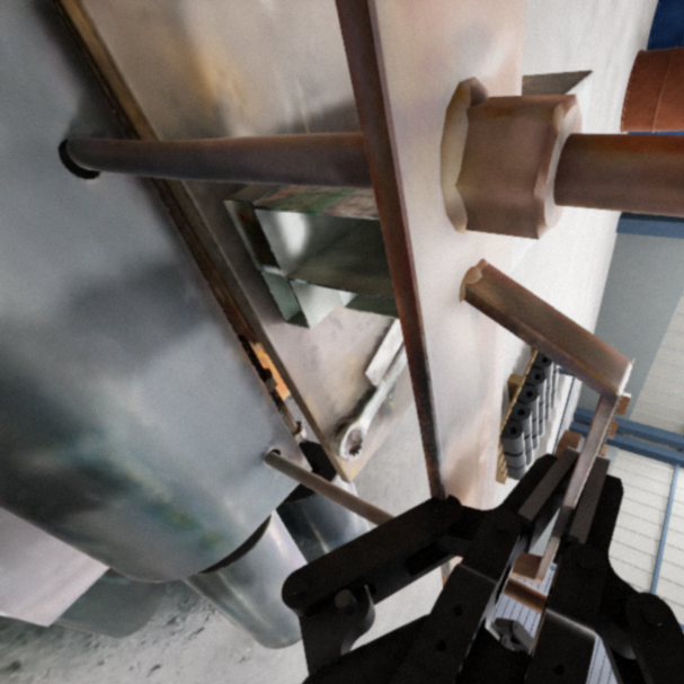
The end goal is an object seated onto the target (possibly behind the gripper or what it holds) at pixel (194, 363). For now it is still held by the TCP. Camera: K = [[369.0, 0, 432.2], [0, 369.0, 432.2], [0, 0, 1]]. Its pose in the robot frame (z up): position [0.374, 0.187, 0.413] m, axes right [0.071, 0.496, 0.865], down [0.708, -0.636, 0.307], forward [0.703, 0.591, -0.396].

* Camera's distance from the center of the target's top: 26.4 cm

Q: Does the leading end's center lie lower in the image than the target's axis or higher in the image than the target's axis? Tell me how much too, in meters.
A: 0.0077 m higher

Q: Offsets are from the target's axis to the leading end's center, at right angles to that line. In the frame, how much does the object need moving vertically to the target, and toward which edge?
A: 7.7 mm, toward the bottom edge
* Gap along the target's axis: 0.0030 m

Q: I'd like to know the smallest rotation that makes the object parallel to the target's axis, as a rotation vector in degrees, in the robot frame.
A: [-1, -1, 0]
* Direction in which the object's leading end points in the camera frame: [-0.86, -0.32, 0.39]

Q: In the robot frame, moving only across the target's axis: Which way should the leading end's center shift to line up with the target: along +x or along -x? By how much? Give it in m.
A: 0.0044 m +x
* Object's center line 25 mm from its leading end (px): (229, 363)

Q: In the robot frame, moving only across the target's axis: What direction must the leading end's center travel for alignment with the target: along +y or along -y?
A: -y

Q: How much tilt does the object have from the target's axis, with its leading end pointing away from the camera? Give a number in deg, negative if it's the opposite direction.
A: 0

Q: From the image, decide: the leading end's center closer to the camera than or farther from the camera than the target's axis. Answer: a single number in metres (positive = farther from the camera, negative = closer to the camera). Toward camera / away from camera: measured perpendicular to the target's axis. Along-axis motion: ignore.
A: 0.0004
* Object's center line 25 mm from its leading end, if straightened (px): (230, 362)

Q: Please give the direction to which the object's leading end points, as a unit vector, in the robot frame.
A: [-0.01, 0.01, -1.00]
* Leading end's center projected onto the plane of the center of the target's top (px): (199, 351)
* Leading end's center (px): (202, 352)
